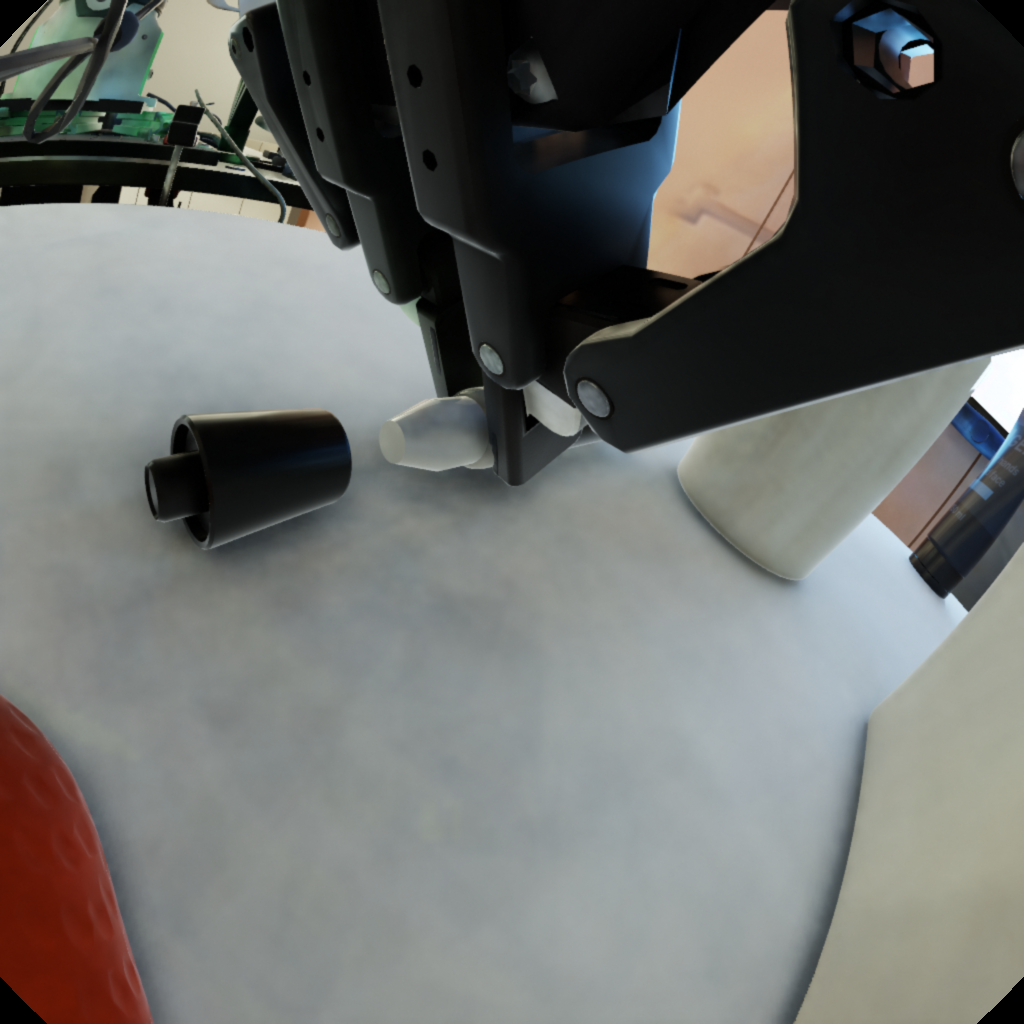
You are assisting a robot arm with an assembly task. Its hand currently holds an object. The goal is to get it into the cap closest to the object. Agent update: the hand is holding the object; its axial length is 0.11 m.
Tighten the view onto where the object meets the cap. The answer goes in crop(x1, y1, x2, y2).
crop(260, 310, 570, 620)
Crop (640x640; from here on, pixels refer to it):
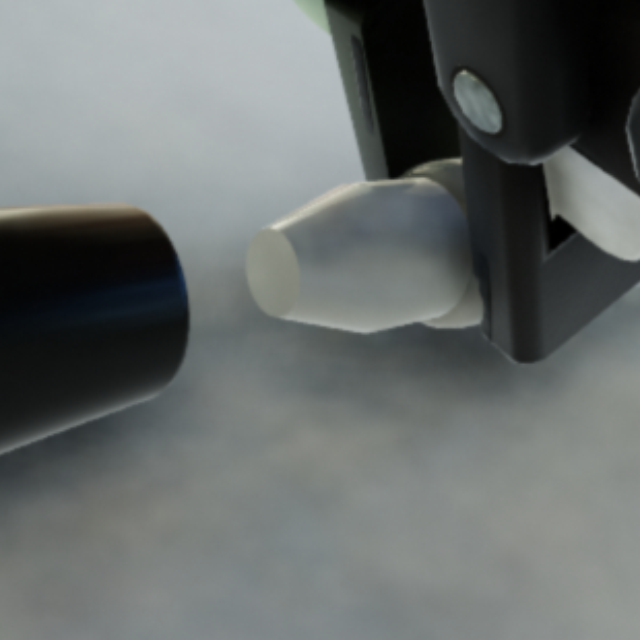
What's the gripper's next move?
Swing the object's back end 4 degrees further from the camera, pivoting on its leading end. Then slide it straight in.
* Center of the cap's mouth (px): [133, 300]
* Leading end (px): [272, 272]
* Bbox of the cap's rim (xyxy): [88, 209, 187, 391]
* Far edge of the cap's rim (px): [89, 308]
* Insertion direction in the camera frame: [-0.57, 0.23, -0.79]
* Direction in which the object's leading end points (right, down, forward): [-0.63, 0.23, -0.74]
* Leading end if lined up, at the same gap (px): [270, 276]
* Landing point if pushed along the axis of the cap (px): [135, 296]
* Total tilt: 4 degrees
